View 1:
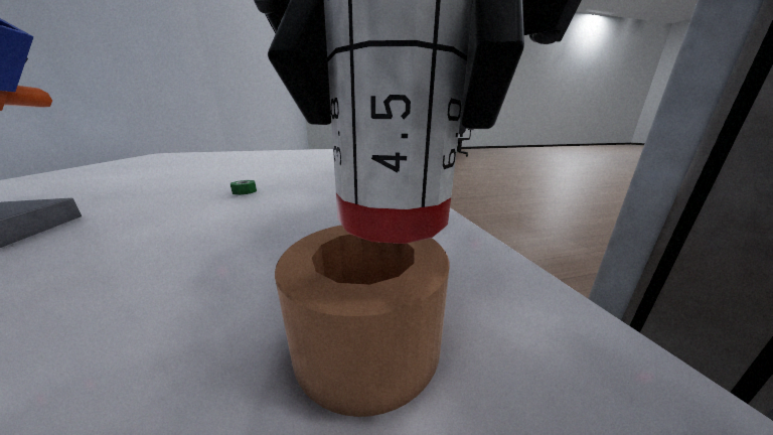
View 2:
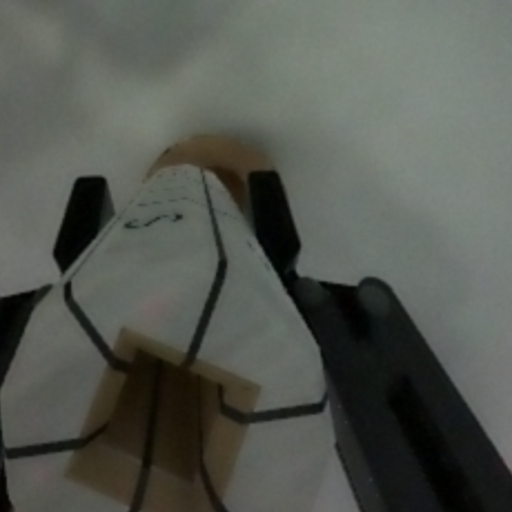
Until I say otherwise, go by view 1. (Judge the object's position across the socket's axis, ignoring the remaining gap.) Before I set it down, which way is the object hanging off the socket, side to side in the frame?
Right
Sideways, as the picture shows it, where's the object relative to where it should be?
Too far right
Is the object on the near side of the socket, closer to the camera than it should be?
Yes
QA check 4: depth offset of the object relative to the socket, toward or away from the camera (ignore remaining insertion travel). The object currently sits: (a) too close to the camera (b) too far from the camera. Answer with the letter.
a
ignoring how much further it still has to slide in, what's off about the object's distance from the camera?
it's too close
